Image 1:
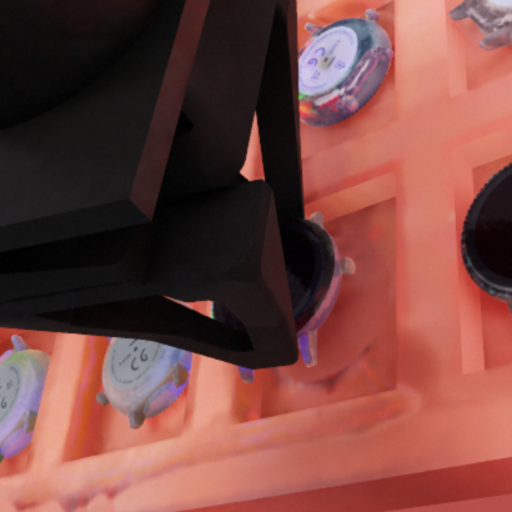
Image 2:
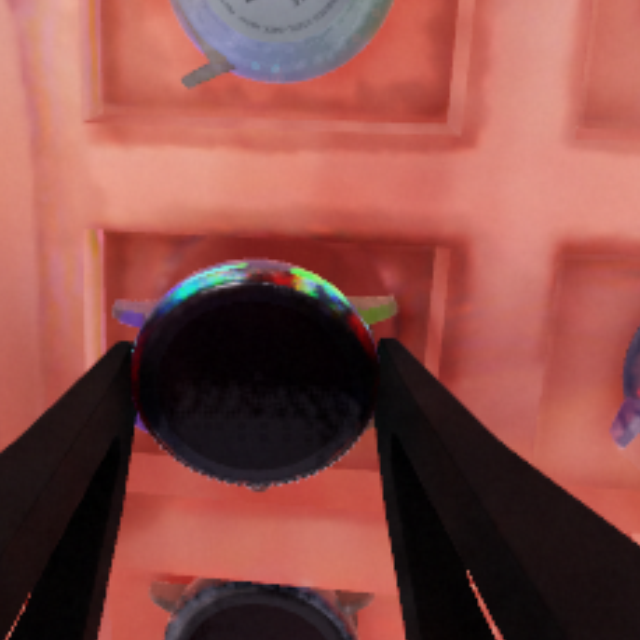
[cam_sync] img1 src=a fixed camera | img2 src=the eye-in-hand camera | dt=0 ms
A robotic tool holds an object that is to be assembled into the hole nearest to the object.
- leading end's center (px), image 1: (289, 298)
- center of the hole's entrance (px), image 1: (315, 296)
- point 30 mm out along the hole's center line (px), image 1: (244, 252)
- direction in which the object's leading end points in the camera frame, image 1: [0.52, 0.50, 0.69]
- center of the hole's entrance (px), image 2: (257, 375)
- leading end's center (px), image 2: (255, 350)
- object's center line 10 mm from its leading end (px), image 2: (254, 385)
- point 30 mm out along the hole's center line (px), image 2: (238, 491)
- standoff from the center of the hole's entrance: 3.2 mm
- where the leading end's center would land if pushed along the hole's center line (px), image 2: (257, 342)
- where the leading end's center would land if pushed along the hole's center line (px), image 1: (296, 302)

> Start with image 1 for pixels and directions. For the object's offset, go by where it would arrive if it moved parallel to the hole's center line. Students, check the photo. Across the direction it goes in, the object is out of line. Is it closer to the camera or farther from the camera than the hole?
Farther

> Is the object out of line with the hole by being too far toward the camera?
No

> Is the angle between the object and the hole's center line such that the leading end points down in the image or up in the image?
down

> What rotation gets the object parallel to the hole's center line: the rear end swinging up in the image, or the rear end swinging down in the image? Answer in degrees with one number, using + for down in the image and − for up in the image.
5

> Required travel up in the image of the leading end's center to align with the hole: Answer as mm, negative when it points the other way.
4.4

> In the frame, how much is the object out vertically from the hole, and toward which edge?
4.4 mm, toward the bottom edge
